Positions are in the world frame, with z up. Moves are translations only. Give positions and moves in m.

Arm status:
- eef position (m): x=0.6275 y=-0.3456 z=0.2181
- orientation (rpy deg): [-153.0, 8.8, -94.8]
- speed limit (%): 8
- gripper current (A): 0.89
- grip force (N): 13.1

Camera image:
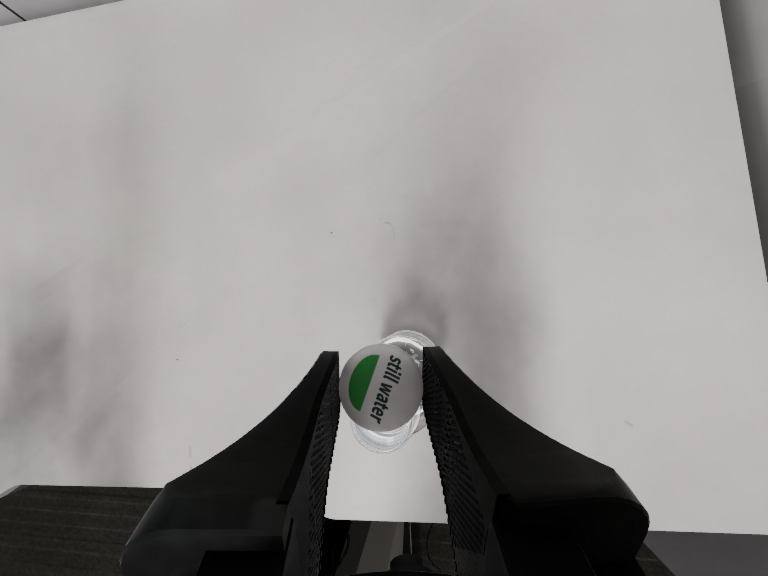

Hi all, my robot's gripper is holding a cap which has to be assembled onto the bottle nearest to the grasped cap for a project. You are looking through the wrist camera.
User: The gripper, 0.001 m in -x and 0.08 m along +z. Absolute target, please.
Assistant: x=0.6265 y=-0.3456 z=0.2981
